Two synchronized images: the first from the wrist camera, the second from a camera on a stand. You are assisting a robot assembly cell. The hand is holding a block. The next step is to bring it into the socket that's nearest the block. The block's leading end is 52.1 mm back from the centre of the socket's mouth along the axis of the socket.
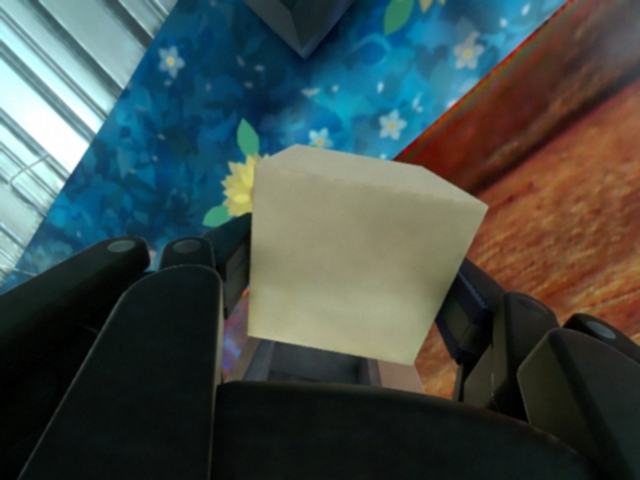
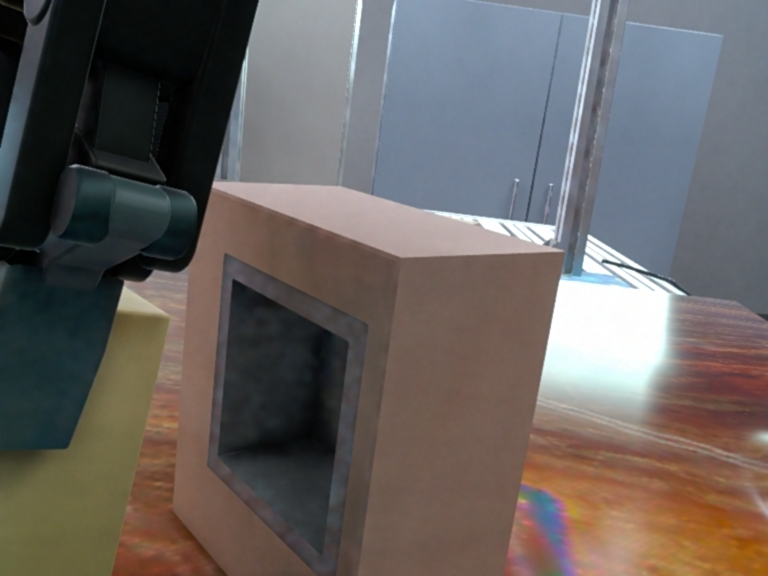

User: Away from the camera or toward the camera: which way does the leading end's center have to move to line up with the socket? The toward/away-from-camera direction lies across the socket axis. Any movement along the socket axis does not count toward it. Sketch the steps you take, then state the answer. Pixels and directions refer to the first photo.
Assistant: The first photo: leading end at (332, 297), socket at (317, 370)
The second photo: leading end at (90, 401), socket at (274, 407)
Let g be the gap along the axis, d the offset away from the first photo's camera, and s the offset to the right in the first photo
s ≈ -0.5 mm
In the first photo it looks 30.5 mm out along the axis: 0.73 g + 0.68 d = 30.5
In the second photo it looks -9.0 mm across the axis (down is positive): 0.84 d - 0.54 s = -9.0
Solving: g = 52.1 mm, d = -11.0 mm
Final answer: away
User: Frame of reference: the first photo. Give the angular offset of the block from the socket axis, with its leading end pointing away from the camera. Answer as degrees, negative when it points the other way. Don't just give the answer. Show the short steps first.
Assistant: If it were straight, the block would be seen about 62° from end-on
It's seen about 51° from end-on
Its rear end leans 62 - 51 = 11° toward the camera, so its leading end points away from the camera
Final answer: 11
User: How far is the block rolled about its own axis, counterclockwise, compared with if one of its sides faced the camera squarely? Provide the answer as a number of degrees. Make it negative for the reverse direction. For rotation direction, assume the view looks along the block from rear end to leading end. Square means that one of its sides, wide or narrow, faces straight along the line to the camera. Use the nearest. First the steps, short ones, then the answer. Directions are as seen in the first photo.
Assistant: Across its leading end, its midline runs from (269, 286) to (396, 309)
Square to the camera, that would run from (271, 282) to (397, 314)
So it's rolled about 6° counterclockwise
Final answer: 6
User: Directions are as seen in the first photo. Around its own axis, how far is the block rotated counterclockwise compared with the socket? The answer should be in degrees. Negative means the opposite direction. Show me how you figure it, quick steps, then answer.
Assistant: Across its leading end, its midline runs from (269, 286) to (396, 309)
Matched to the socket, that would run from (269, 285) to (396, 310)
So it's rolled about 1° counterclockwise
Final answer: 1
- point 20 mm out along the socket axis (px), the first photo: (323, 340)
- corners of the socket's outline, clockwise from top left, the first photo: (277, 326), (365, 345), (378, 438), (244, 407)
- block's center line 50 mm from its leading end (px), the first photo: (356, 193)
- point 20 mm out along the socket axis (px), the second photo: (209, 419)
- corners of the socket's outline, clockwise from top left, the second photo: (232, 277), (349, 341), (322, 557), (217, 457)
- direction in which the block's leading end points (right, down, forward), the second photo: [0.73, 0.12, 0.68]
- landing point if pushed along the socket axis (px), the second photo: (280, 373)
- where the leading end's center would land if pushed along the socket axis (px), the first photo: (312, 386)
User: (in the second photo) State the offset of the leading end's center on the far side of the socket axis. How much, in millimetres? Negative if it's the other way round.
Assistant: -6.1
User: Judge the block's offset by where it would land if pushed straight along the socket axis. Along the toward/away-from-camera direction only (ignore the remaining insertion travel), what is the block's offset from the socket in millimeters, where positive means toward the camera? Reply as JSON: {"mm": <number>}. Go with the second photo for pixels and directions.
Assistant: {"mm": 6.1}
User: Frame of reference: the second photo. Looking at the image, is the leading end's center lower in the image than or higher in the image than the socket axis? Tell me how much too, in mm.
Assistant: higher, 9.2 mm
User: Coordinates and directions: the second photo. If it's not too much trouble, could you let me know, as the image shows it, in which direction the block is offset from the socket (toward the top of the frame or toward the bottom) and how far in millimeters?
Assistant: Toward the top of the frame, 9.2 mm
